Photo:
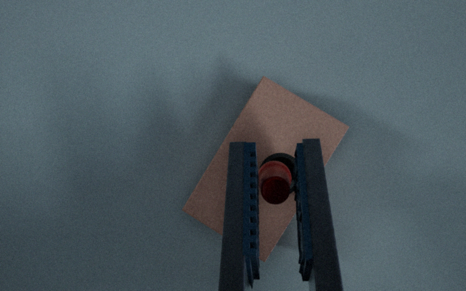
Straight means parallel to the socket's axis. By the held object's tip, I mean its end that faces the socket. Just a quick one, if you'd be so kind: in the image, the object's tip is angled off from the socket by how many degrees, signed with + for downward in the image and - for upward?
-4°
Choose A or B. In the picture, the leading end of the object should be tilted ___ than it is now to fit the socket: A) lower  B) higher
A
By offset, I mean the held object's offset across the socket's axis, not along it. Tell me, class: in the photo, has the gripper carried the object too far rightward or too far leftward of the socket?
It has carried it too far leftward.
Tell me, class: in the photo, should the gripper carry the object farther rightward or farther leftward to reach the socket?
It should carry it farther rightward.
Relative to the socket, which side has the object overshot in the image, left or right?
Left
